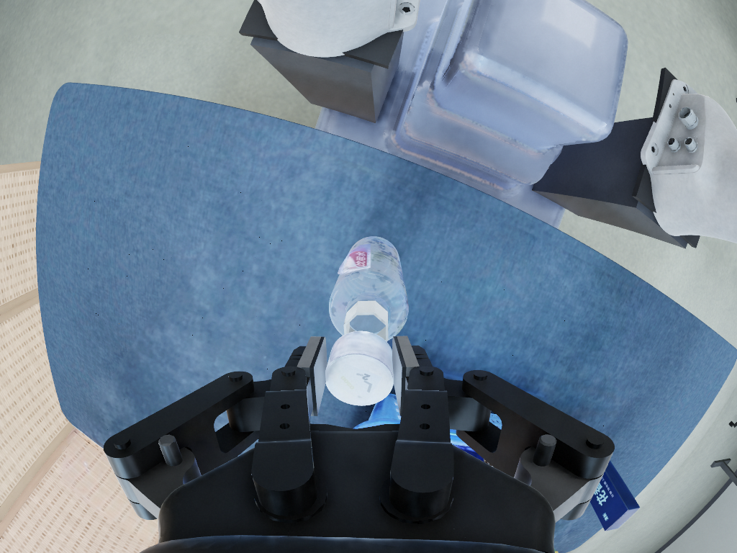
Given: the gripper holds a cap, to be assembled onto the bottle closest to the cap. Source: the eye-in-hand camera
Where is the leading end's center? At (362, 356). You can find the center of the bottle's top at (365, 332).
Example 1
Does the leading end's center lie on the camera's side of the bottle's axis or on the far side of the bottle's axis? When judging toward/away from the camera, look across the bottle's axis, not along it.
Far side

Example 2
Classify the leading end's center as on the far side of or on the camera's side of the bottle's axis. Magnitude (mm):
3 mm to the far side

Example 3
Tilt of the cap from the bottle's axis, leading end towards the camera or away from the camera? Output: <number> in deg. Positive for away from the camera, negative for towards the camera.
-4

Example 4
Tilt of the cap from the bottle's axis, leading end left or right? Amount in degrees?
1° right

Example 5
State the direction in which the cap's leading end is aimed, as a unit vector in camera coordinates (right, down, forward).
[0.06, -0.37, 0.93]

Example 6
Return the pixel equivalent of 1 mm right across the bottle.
1.7

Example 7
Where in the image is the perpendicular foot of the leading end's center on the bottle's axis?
(364, 351)

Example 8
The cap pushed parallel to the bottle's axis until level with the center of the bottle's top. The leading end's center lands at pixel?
(364, 337)
